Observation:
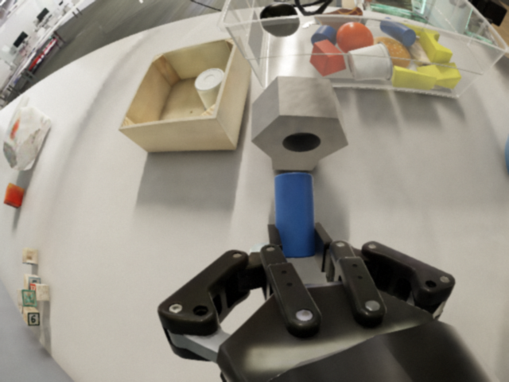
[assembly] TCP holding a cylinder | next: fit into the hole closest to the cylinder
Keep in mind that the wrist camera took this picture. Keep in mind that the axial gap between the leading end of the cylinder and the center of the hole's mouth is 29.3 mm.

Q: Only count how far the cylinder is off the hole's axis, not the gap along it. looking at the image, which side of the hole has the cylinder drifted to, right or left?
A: left
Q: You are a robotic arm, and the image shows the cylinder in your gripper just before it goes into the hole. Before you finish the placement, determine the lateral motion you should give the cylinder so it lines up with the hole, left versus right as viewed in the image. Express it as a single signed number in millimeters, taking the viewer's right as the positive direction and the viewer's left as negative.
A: +7.9 mm
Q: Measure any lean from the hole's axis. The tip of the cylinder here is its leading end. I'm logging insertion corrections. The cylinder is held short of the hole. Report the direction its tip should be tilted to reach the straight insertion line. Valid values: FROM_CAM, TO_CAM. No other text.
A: FROM_CAM
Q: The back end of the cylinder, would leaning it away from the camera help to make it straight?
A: No
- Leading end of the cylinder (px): (293, 176)
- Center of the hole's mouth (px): (301, 142)
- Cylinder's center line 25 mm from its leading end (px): (294, 210)
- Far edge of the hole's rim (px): (301, 151)
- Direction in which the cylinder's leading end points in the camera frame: [-0.01, -0.99, 0.16]
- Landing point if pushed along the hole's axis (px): (291, 142)
